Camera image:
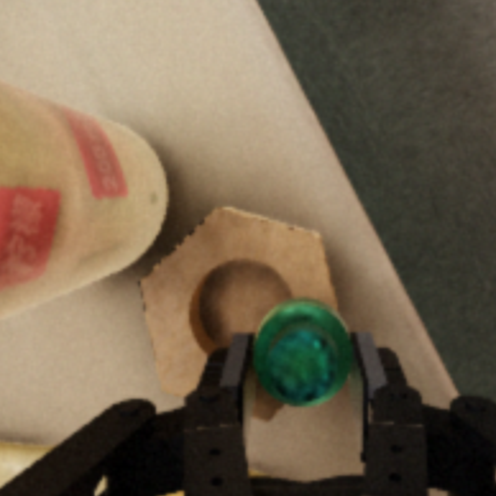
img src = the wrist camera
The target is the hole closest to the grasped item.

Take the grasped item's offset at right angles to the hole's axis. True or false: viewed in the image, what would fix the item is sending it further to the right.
False
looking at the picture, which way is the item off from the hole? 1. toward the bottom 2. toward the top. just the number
1
